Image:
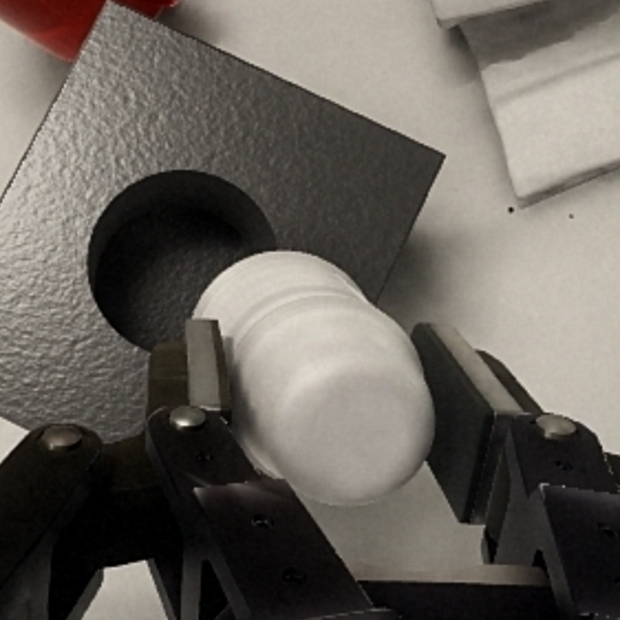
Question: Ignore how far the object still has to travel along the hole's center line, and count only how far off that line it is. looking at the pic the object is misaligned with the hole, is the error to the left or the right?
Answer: to the right

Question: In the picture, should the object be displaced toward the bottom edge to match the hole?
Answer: No

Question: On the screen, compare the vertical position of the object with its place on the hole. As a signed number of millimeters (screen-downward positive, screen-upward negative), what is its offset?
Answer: +22.1 mm

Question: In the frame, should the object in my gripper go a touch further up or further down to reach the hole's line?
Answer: up

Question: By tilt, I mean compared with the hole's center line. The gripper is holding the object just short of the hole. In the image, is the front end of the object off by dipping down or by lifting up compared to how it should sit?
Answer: up

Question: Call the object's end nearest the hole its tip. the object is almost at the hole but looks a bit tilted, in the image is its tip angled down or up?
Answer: its tip is angled up.

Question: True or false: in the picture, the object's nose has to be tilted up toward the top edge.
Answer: False
